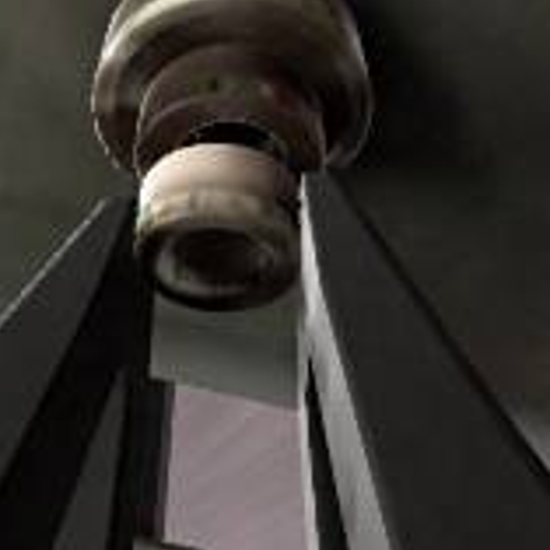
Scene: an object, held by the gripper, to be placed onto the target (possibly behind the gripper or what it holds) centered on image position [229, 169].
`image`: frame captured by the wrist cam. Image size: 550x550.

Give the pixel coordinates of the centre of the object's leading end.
(221, 196)

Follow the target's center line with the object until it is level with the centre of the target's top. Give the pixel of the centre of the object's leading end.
(221, 190)

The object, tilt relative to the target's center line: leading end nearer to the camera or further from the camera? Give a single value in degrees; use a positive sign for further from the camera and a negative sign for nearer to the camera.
0

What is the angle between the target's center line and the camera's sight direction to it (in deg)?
45°

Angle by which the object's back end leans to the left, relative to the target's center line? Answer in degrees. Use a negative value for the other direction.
+1

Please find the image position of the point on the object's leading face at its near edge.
(222, 136)

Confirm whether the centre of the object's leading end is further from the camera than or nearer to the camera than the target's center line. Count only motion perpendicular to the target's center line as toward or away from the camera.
Further

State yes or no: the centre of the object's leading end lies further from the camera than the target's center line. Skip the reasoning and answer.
Yes

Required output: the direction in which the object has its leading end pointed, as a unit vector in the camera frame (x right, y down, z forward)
[0.07, -0.70, 0.71]
